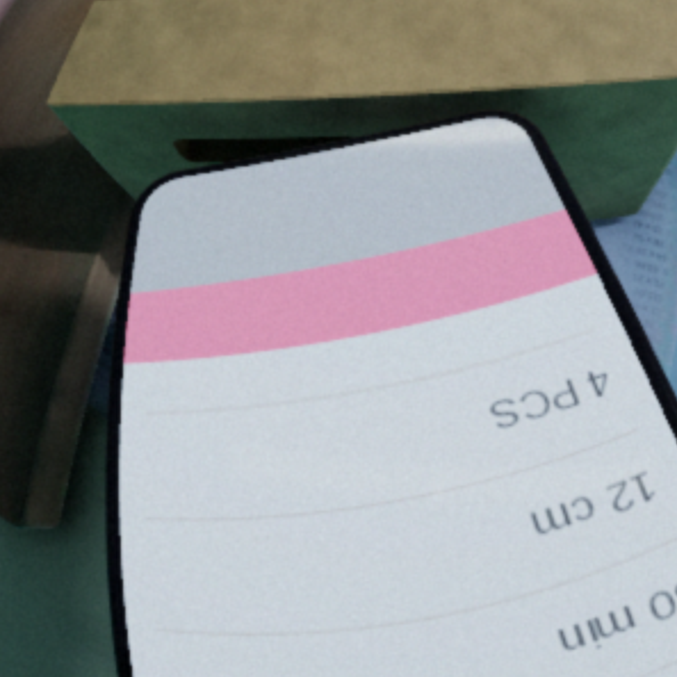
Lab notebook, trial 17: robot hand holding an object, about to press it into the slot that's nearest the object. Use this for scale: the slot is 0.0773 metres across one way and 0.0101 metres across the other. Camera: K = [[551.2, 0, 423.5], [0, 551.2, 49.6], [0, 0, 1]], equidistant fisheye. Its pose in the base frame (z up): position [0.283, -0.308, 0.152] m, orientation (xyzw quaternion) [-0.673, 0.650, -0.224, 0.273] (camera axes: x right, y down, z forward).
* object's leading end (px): (330, 153)
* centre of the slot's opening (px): (338, 149)
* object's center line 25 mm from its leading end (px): (347, 267)
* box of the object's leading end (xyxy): [162, 105, 502, 192]
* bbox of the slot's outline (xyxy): [174, 129, 519, 162]
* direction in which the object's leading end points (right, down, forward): [-0.21, -0.58, 0.79]
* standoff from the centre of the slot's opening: 9.5 mm
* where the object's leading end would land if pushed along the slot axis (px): (334, 111)
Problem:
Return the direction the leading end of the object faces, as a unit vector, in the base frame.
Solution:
[0.94, 0.28, -0.20]
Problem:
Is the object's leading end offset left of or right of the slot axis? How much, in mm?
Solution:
1.5 mm left
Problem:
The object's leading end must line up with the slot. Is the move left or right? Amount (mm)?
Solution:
1.5 mm right
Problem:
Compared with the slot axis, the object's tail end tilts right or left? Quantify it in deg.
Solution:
8.6° right
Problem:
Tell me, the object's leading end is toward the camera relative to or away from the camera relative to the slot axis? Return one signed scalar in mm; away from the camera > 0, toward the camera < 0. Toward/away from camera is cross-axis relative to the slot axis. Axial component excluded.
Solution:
-14.1
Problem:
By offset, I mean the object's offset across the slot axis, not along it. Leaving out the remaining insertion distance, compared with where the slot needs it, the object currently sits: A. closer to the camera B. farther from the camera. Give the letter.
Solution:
A
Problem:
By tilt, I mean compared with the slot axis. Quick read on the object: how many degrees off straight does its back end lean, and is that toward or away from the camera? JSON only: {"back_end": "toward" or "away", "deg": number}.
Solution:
{"back_end": "toward", "deg": 14.1}
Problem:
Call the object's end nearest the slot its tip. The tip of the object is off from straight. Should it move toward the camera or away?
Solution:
toward
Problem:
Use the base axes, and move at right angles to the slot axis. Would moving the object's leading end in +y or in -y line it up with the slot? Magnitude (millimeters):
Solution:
1.7 mm +y
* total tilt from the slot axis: 16.5°
